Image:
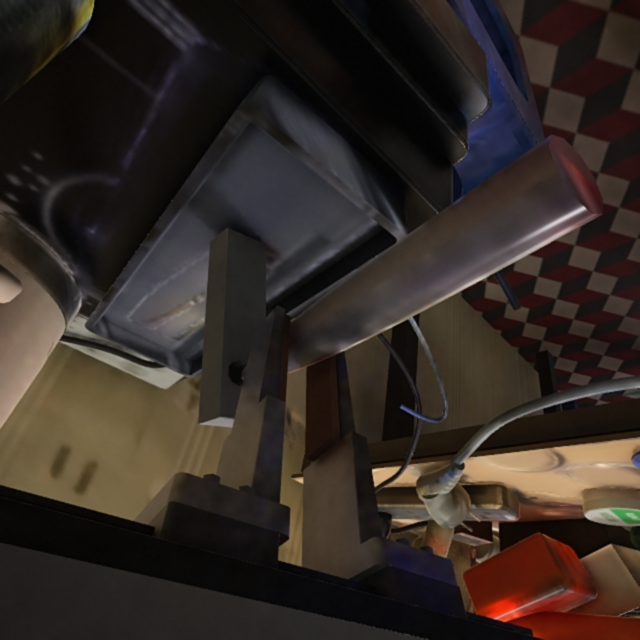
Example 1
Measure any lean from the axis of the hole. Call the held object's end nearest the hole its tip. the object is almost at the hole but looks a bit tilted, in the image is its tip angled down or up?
its tip is angled down.
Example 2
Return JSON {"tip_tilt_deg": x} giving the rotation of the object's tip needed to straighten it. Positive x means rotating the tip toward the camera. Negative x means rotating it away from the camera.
{"tip_tilt_deg": 9}
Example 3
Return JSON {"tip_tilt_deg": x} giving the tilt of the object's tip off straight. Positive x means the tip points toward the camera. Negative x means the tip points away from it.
{"tip_tilt_deg": -9}
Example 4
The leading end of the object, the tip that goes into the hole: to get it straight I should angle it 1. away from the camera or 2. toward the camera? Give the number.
2
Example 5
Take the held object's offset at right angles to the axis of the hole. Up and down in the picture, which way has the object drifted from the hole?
Down
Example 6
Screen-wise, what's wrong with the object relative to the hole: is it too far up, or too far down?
It's too far down on the screen.
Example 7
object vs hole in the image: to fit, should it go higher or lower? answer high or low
high
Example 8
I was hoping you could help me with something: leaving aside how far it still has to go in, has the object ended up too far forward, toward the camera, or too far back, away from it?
forward
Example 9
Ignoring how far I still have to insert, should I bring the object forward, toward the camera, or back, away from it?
I should bring it back.
